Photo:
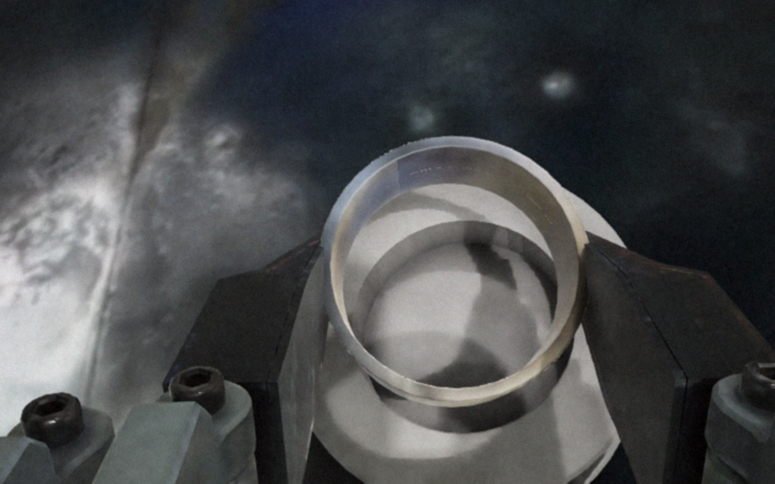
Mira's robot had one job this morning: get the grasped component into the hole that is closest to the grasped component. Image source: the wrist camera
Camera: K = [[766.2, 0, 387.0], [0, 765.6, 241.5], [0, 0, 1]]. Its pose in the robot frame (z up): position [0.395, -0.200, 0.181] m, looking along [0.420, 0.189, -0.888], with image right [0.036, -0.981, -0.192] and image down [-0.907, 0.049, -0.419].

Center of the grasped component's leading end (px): (449, 285)
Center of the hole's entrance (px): (460, 320)
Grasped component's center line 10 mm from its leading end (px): (451, 274)
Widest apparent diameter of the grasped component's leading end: 238 px
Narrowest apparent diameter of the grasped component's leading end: 232 px
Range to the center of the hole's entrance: 15.9 cm
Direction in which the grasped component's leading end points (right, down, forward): [0.04, 0.25, 0.97]
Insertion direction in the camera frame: [0.19, 0.42, 0.89]
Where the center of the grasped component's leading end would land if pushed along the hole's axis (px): (460, 318)
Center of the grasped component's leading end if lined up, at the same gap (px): (449, 288)
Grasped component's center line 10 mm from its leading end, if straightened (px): (442, 264)

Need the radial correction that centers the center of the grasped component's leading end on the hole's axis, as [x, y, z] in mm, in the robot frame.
[-0.4, -0.1, 0.0]

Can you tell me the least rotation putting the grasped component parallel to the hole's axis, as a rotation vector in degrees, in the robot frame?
[-9, 11, 0]

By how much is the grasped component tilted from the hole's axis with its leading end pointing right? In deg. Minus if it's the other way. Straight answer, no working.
-5

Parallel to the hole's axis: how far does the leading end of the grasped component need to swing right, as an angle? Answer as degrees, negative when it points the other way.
5

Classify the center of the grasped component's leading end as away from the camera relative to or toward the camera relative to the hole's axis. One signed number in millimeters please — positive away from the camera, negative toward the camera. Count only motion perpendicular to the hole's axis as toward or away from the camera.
0.5

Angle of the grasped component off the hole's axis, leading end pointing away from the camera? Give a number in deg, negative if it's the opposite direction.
13

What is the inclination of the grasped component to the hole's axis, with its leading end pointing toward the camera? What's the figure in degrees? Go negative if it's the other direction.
-13
